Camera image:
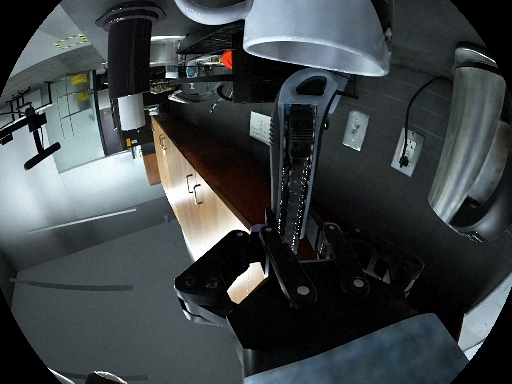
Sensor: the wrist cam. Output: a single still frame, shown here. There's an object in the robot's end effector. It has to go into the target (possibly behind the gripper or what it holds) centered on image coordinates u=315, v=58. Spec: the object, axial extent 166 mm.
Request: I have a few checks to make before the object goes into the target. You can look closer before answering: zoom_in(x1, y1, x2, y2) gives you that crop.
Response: zoom_in(170, 0, 430, 260)
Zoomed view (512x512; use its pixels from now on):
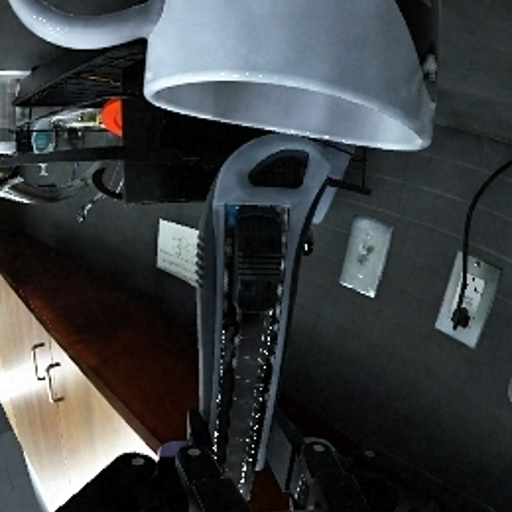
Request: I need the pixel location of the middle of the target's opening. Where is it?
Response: [287, 115]
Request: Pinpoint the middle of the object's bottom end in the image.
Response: [284, 134]
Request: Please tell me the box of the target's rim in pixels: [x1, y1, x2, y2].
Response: [154, 82, 417, 145]
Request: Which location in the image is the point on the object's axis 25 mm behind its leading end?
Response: [281, 204]
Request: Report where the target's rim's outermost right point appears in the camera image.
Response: [411, 145]
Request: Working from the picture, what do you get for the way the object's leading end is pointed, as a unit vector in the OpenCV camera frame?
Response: [-0.01, -0.86, -0.51]
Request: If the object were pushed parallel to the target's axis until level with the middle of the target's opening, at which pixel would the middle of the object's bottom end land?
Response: [285, 120]
